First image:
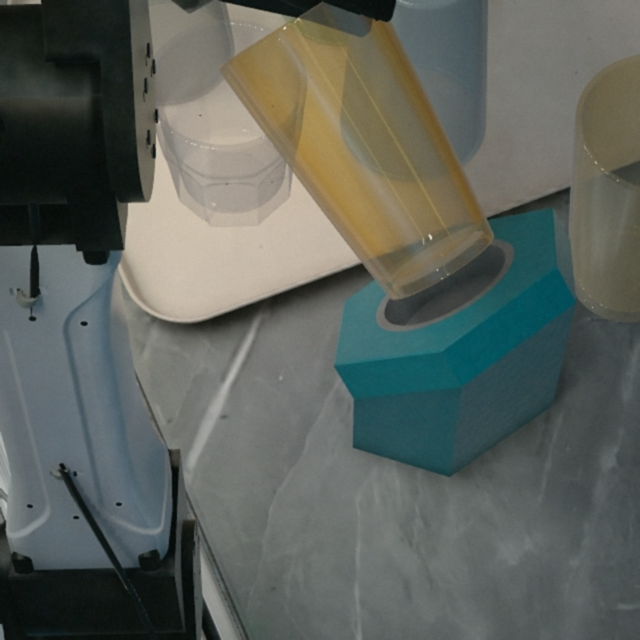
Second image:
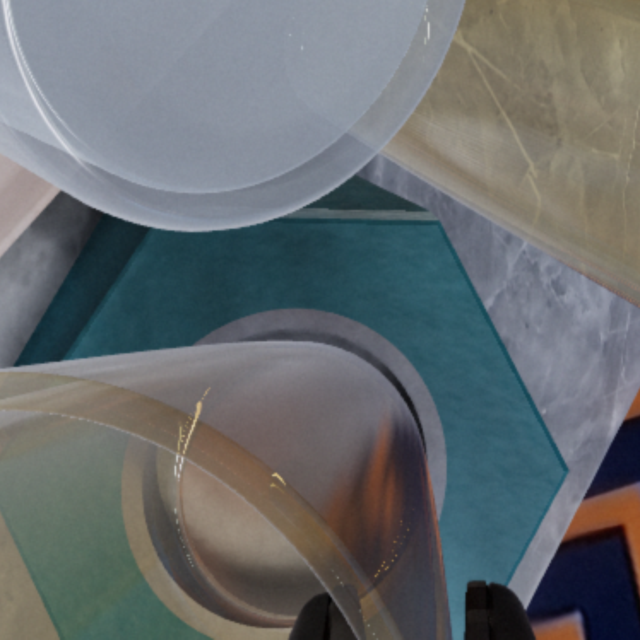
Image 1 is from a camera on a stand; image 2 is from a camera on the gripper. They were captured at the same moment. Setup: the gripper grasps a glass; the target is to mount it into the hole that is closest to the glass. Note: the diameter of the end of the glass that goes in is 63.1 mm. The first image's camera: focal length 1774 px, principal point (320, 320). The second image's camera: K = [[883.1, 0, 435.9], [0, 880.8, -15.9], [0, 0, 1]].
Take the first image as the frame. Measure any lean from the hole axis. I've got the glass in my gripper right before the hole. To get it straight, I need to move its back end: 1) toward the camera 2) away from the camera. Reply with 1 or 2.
1
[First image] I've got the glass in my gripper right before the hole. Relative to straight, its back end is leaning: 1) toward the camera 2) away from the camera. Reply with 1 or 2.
2
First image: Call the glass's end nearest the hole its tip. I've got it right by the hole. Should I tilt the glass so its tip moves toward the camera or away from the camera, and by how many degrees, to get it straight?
Tip away from the camera, 13°
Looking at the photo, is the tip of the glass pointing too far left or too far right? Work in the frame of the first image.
It's pointing too far right.
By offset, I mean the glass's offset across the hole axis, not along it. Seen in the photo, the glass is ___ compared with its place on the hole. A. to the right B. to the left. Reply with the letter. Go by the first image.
A
